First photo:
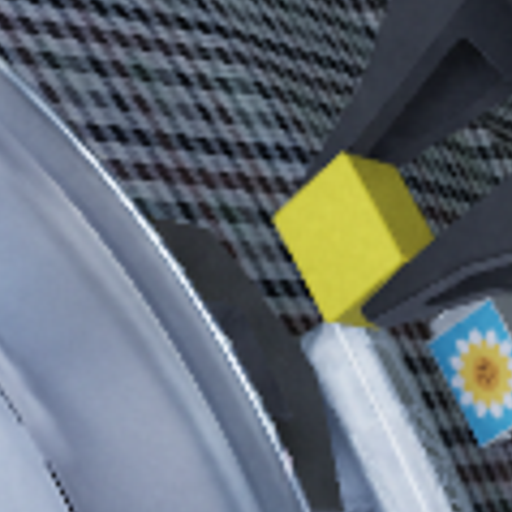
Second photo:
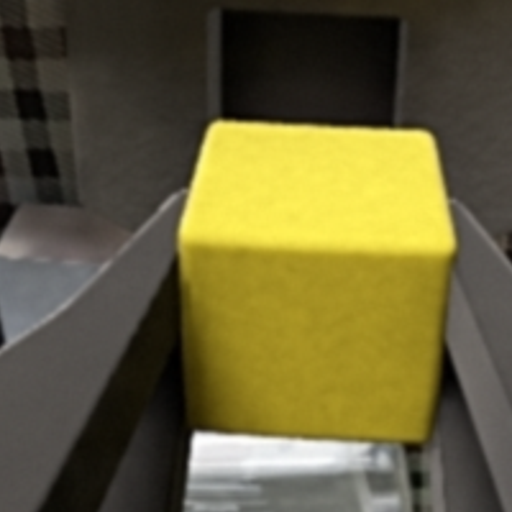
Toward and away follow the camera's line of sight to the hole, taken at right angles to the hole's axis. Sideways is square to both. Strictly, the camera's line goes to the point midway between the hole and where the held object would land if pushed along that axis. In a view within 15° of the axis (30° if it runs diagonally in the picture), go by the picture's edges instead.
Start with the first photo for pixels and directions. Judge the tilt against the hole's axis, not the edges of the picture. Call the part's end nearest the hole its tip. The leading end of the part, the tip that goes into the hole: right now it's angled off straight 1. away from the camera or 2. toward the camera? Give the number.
1
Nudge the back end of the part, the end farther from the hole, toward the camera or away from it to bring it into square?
Away from it
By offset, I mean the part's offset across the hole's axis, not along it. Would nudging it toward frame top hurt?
Yes
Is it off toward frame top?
Yes
